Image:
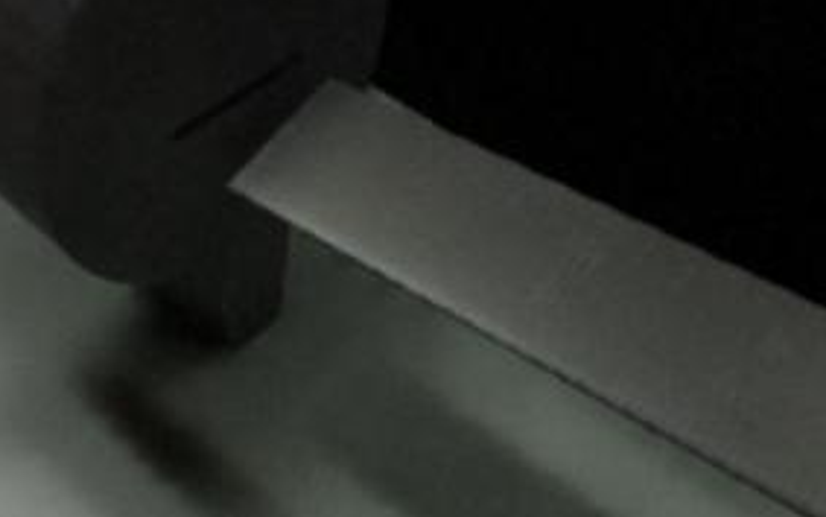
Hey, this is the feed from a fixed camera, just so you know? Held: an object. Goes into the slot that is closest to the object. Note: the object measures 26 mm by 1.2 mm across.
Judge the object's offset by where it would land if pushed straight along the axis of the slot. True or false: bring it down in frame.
False

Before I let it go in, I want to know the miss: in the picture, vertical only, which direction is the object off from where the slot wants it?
Down

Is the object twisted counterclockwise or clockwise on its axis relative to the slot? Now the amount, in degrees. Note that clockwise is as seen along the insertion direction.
Counterclockwise, 11 deg

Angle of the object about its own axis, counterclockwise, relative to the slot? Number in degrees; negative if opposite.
+11

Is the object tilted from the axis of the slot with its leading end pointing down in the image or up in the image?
Down

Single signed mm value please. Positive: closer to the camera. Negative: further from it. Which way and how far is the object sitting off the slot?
-2

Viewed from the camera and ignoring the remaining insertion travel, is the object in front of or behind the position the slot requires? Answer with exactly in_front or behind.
behind

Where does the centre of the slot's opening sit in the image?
x=239, y=96

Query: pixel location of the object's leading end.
x=279, y=131

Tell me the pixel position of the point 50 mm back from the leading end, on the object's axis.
x=559, y=275

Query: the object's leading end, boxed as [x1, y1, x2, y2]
[225, 75, 330, 190]

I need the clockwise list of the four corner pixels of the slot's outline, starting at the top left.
x=172, y=132, x=299, y=52, x=299, y=63, x=174, y=143

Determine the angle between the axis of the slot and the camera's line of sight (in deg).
54 deg

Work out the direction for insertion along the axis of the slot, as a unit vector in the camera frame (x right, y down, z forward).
[-0.74, -0.56, 0.38]

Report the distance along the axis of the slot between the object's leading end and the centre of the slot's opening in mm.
9 mm

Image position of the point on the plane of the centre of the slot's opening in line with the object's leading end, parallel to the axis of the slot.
x=241, y=105
